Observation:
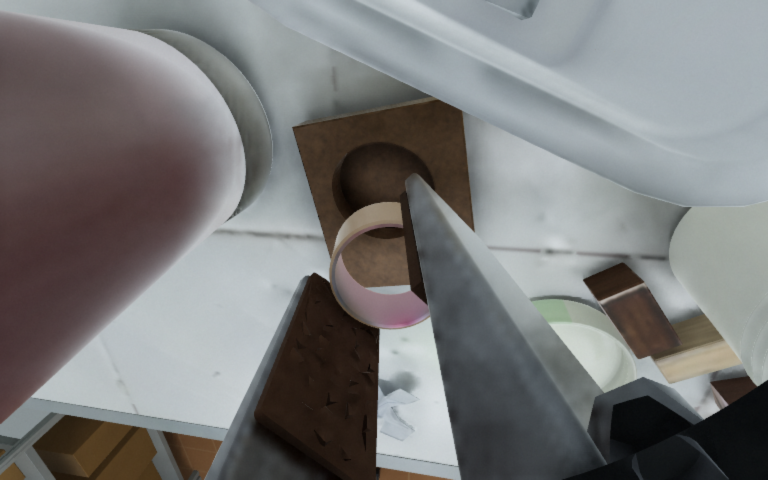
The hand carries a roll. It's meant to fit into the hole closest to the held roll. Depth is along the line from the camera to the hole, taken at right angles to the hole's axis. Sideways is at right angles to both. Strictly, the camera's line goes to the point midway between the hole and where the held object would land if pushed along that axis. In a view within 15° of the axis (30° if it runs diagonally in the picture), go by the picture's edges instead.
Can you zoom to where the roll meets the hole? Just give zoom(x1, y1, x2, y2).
zoom(280, 90, 540, 350)
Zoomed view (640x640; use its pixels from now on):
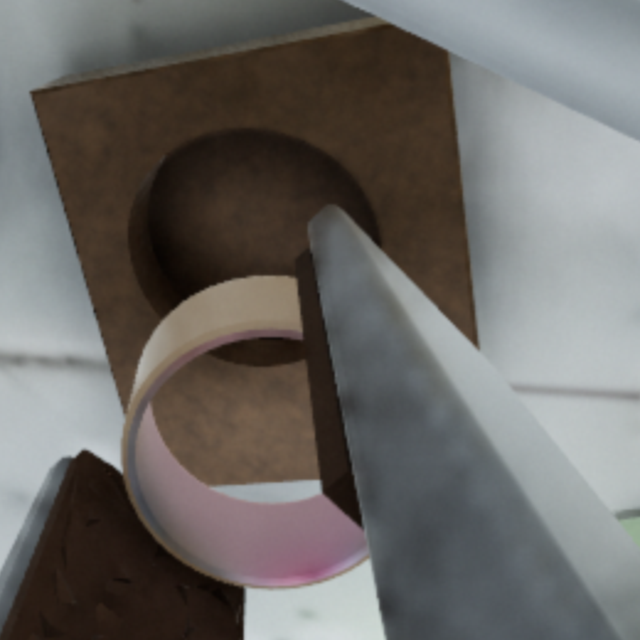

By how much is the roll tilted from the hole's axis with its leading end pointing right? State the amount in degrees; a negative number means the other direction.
-6.8

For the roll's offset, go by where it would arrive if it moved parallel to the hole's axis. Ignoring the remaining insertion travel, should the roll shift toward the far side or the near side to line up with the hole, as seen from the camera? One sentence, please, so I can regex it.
It should shift toward the near side.

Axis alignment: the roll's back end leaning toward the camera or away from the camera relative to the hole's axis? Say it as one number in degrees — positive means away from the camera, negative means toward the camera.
-8.5
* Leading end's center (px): [270, 397]
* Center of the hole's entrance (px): [251, 251]
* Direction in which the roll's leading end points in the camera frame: [0.02, -0.37, 0.93]
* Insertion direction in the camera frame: [0.18, -0.45, 0.87]
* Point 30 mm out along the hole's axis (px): [203, 337]

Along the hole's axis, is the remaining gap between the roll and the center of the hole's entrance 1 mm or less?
No
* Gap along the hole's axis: 29.6 mm
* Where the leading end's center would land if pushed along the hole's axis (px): [304, 302]
